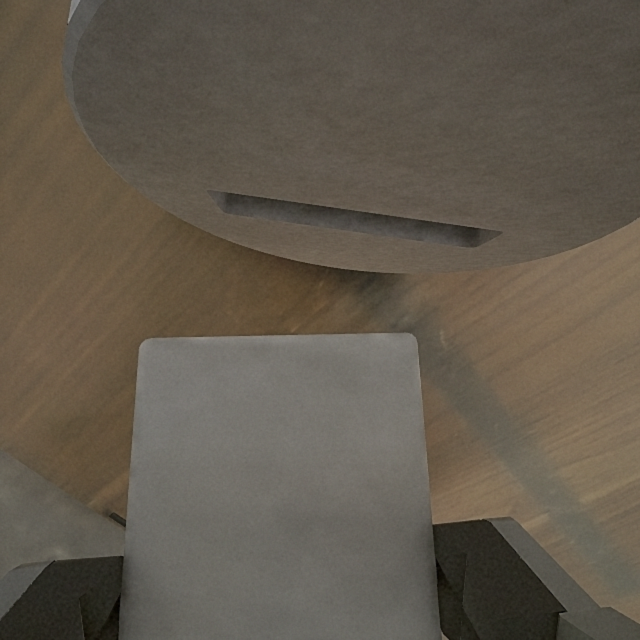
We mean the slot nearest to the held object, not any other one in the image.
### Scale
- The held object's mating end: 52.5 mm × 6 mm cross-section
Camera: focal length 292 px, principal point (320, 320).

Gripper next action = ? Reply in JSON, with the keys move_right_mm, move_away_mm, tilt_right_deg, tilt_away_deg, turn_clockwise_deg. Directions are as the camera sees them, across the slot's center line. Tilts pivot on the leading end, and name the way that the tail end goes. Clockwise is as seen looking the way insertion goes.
{"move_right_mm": 9.8, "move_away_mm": 2.9, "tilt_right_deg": -8, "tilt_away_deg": 5, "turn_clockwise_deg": -6}
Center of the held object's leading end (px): (287, 332)
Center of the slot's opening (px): (352, 221)
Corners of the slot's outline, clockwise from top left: (204, 189), (506, 232), (474, 248), (223, 213)
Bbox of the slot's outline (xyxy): [204, 189, 506, 248]
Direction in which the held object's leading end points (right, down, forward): [-0.01, -0.99, 0.12]
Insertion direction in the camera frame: [0.14, -0.99, 0.04]
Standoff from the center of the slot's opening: 25 mm
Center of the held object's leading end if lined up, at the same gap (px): (336, 339)
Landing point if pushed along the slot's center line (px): (305, 209)
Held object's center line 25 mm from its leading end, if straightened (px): (269, 461)
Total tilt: 9 degrees
